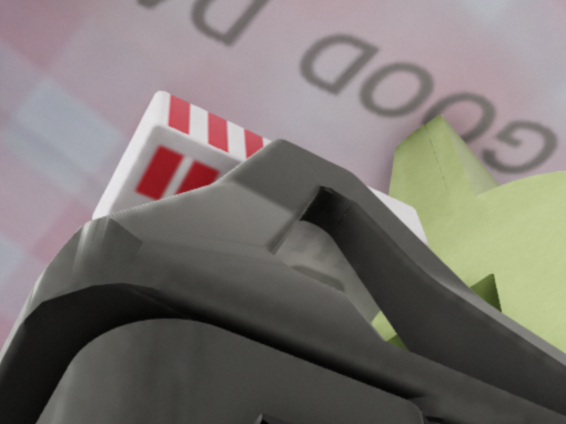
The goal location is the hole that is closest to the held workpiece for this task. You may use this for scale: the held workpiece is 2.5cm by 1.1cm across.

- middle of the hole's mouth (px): (432, 333)
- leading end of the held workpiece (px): (382, 282)
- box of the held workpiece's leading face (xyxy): [339, 208, 432, 356]
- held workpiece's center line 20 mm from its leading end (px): (276, 238)
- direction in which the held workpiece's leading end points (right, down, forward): [0.85, 0.36, 0.38]
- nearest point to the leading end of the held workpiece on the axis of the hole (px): (382, 280)
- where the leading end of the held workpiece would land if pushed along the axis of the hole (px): (432, 336)
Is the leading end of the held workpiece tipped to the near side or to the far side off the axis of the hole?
far side
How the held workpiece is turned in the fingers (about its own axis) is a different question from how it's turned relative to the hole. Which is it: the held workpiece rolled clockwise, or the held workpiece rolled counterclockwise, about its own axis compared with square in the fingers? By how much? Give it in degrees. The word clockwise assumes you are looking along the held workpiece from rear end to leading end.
1° counterclockwise
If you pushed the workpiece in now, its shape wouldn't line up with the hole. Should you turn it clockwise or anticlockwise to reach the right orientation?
Turn it clockwise.
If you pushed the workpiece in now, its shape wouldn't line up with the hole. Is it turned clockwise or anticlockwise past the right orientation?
It's turned anticlockwise past it.
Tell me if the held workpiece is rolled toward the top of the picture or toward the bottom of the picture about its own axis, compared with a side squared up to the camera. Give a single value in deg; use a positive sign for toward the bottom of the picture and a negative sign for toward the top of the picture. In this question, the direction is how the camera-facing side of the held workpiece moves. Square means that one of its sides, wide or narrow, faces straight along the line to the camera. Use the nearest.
30
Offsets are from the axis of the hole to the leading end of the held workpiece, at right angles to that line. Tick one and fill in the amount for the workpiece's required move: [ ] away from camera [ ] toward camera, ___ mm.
Away from camera, 0.7 mm
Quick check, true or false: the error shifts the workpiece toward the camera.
True
